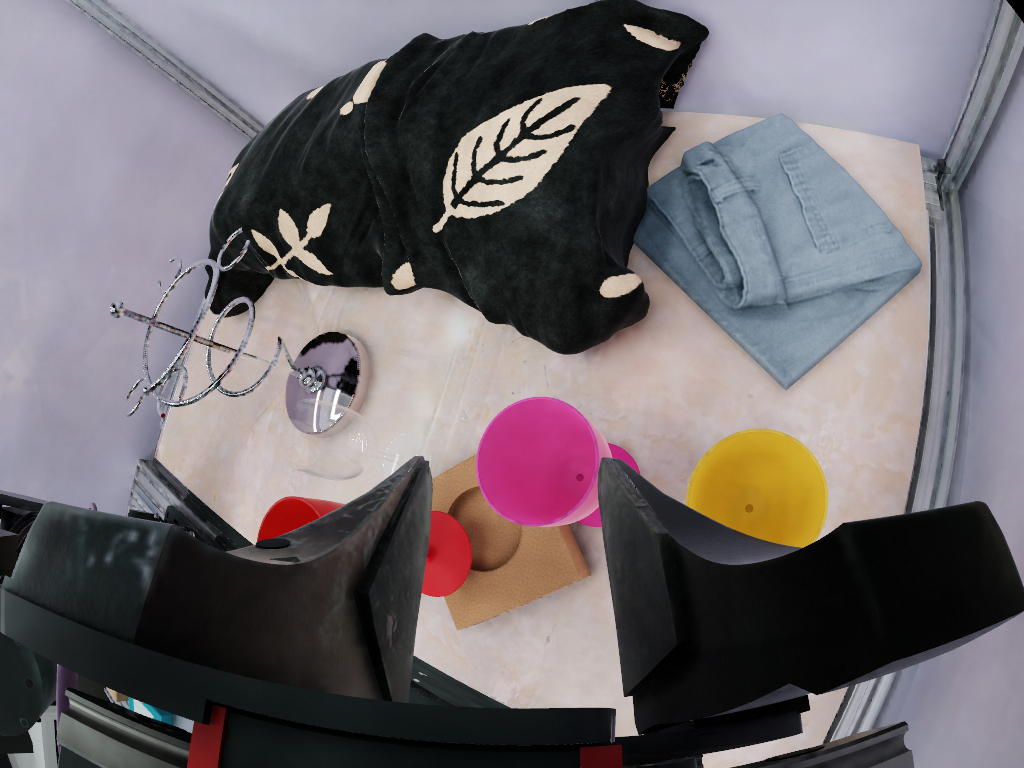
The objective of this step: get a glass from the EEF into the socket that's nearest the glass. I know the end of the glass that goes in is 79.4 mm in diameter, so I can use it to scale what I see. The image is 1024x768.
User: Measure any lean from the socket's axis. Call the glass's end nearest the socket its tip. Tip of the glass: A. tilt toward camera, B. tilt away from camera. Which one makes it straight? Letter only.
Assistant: B
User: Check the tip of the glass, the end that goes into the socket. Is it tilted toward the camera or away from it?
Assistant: Toward the camera
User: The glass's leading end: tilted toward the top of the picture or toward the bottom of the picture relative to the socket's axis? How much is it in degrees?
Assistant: Up, 1 degree
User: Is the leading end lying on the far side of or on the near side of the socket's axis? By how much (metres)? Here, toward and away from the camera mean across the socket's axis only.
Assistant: Far side, 0.0316 m
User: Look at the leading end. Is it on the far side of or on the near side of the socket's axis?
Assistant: Far side
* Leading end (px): [434, 553]
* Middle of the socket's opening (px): [481, 528]
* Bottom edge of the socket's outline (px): [482, 571]
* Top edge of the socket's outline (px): [481, 485]
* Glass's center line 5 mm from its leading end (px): [431, 554]
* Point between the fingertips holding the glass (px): [344, 609]
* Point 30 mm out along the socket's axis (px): [466, 527]
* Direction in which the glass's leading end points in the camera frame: [0.44, 0.25, 0.86]
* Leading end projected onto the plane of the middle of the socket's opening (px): [453, 553]
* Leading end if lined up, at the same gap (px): [464, 527]
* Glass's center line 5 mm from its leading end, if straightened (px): [431, 554]
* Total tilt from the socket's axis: 3 degrees
